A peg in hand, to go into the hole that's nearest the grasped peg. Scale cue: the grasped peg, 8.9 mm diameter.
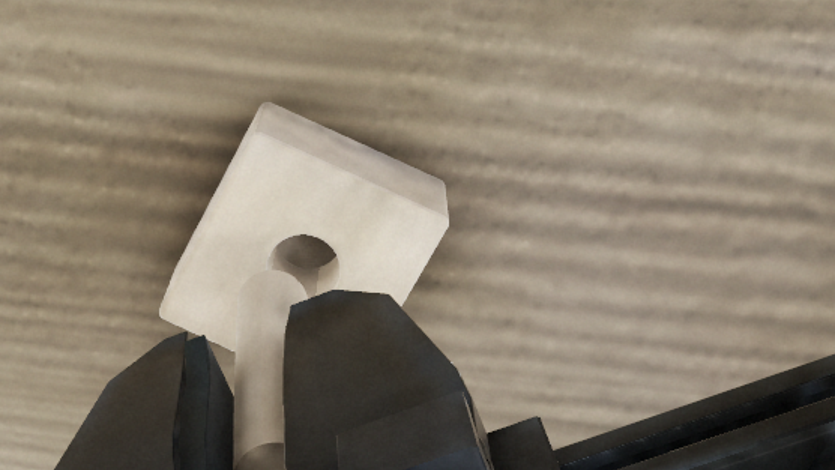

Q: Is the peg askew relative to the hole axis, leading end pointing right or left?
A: left
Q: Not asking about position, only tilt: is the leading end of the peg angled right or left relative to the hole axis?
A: left
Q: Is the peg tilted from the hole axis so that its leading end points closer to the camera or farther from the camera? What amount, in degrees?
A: 0 degrees
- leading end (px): (272, 300)
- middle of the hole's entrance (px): (303, 270)
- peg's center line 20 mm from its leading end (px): (273, 367)
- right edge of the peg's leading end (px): (307, 305)
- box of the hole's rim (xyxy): [267, 236, 339, 304]
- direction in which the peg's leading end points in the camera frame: [0.07, -0.36, 0.93]
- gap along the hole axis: 11.8 mm
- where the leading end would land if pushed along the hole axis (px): (278, 268)
